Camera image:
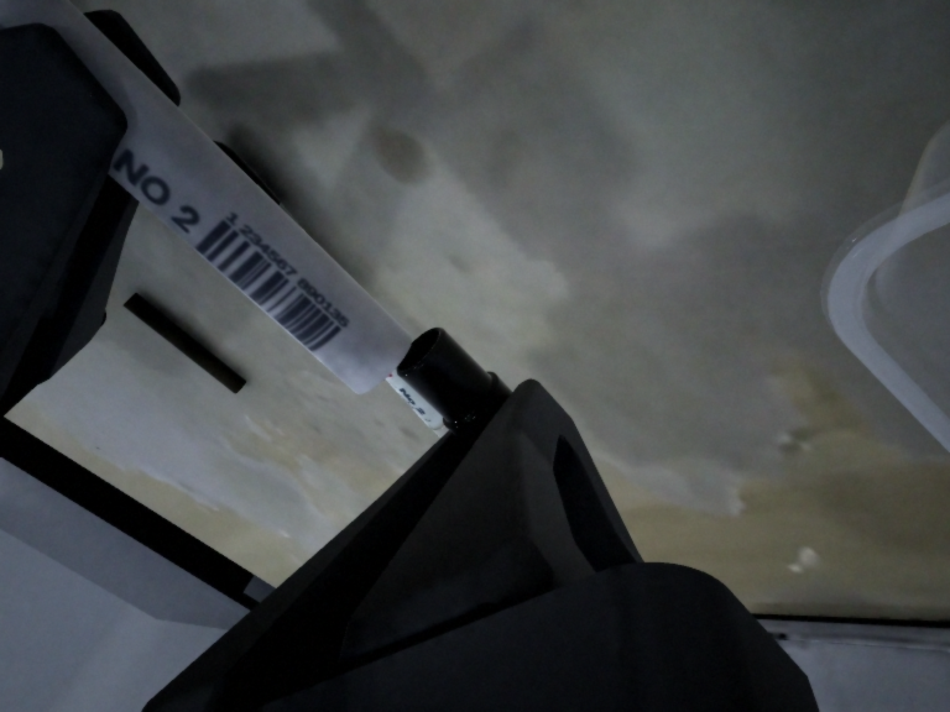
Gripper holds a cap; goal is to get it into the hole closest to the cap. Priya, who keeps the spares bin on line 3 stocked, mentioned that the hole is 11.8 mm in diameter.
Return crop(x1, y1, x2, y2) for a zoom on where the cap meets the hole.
crop(280, 260, 510, 490)
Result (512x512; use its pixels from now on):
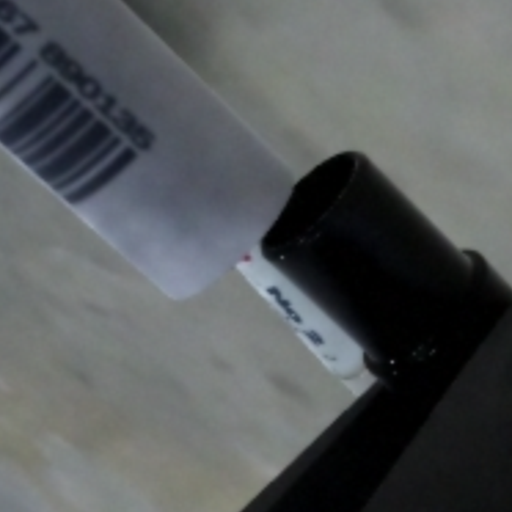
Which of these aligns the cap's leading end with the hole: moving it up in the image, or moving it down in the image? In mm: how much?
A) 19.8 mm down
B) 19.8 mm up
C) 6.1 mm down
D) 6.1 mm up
C
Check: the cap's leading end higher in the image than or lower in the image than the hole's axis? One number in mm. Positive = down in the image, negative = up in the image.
-6.1
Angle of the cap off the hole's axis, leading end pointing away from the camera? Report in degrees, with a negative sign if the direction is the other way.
-1
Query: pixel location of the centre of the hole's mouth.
[231, 232]
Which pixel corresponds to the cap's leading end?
[308, 200]
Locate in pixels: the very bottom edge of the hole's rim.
[178, 287]
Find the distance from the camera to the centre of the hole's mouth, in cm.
11.3 cm
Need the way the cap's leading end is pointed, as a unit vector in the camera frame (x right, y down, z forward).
[-0.65, -0.66, -0.39]
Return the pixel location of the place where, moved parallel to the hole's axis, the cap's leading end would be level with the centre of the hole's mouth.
[284, 176]
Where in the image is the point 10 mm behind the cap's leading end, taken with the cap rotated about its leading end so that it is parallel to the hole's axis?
[390, 279]
